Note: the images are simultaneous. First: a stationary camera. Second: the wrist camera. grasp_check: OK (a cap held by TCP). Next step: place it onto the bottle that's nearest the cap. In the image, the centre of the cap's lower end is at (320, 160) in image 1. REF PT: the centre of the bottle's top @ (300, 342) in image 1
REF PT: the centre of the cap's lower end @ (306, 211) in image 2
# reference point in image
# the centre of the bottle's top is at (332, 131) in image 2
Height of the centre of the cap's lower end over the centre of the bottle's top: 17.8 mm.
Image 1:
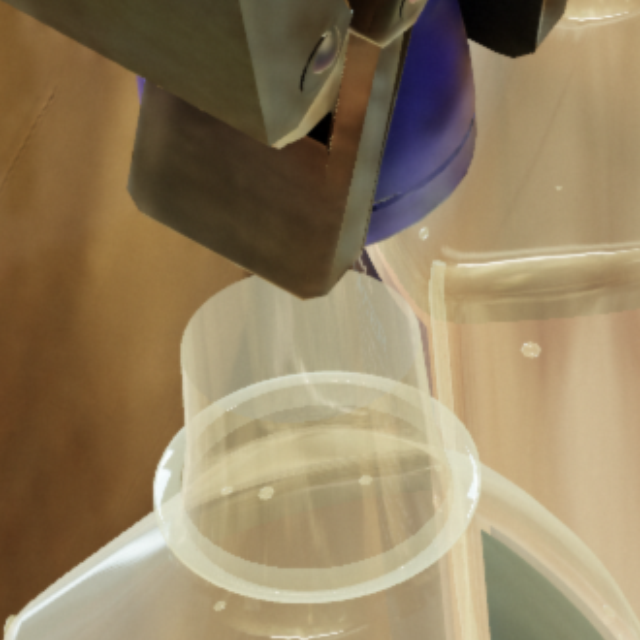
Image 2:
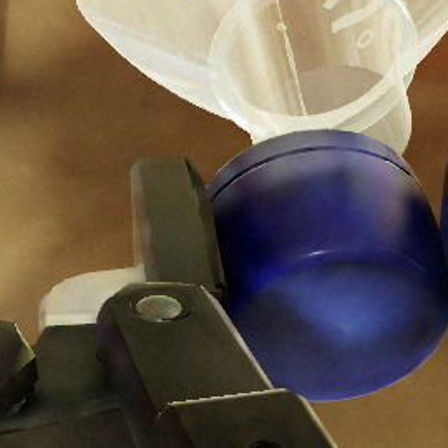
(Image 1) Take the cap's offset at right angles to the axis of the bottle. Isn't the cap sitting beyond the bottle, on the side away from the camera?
Yes

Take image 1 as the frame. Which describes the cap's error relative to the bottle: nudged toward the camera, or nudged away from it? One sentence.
It's nudged away from the camera.

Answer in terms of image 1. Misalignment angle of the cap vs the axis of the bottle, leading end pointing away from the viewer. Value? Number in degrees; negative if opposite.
-1

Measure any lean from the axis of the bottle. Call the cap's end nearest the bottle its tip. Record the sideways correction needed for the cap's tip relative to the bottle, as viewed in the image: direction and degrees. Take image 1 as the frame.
Left, 3°

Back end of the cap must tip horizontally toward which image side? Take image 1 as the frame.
Right
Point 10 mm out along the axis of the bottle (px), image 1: (291, 262)
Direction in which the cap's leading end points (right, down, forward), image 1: [0.11, 0.76, 0.64]
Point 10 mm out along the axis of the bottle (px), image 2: (344, 174)
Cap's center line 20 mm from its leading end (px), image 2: (331, 323)
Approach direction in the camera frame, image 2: [-0.01, -0.62, 0.78]
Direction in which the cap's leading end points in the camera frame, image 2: [-0.02, -0.67, 0.74]
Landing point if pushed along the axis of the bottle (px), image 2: (288, 132)
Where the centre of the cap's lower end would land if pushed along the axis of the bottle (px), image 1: (335, 303)
